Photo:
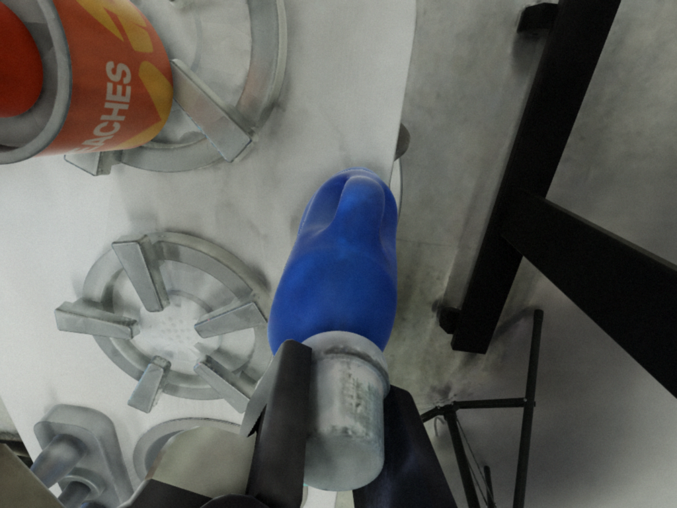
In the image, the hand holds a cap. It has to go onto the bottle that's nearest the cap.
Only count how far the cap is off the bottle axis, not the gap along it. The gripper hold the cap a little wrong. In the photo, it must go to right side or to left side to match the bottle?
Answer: Left side

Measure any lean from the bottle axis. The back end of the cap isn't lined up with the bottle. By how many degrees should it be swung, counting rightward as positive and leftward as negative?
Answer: -3°

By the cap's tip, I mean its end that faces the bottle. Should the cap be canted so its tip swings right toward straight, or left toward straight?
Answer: Right

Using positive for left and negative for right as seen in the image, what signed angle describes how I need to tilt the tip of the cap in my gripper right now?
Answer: -3°
